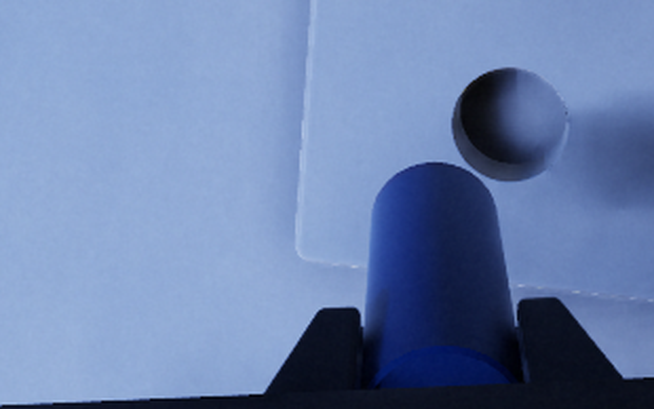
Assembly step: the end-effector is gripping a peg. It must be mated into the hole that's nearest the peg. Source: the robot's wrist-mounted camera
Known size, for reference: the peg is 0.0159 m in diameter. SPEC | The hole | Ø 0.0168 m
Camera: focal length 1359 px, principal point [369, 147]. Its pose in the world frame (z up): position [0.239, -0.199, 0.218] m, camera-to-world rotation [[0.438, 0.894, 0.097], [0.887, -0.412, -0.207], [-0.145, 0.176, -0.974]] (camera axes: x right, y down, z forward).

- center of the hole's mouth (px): [509, 125]
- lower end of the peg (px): [434, 219]
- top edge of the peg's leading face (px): [434, 160]
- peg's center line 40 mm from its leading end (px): [441, 377]
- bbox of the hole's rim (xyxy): [452, 68, 567, 181]
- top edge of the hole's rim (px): [510, 67]

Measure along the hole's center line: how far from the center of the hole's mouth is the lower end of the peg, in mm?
Can't tell exactly when looking along the axis: about 17 to 38 mm. A side view would settle it.
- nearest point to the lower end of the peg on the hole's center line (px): [498, 166]
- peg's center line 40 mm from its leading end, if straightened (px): [393, 314]
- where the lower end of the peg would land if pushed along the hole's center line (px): [455, 171]

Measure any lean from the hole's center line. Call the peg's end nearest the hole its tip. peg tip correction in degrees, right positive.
6.7

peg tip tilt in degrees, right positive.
-6.7

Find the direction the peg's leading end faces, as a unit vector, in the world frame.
[-0.20, -0.03, -0.98]

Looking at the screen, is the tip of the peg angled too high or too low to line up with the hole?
Too high

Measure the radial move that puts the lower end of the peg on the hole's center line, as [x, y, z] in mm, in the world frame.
[-2.9, 10.3, 0.0]

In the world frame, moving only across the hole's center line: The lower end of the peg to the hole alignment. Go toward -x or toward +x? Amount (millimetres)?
-x, 2.9 mm

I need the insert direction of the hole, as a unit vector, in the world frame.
[0.00, 0.00, -1.00]

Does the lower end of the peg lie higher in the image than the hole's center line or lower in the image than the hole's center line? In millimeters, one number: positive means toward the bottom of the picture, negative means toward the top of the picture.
7.1

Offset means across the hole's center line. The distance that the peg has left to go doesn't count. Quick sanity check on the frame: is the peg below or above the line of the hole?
Below
